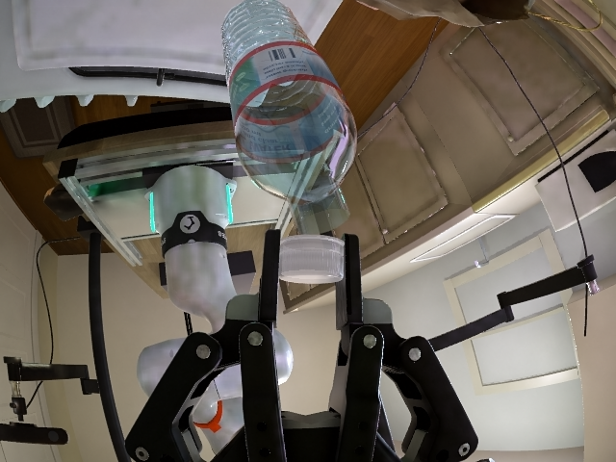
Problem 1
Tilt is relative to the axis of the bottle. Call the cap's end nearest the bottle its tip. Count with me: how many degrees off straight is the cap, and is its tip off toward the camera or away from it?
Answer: 2 degrees, toward the camera.
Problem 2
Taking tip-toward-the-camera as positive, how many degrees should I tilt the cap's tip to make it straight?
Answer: -2 degrees
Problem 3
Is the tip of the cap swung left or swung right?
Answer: It's swung right.
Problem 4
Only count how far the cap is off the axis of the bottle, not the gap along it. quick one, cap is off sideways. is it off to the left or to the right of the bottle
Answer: to the left
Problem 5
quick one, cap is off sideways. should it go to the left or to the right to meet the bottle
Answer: to the right
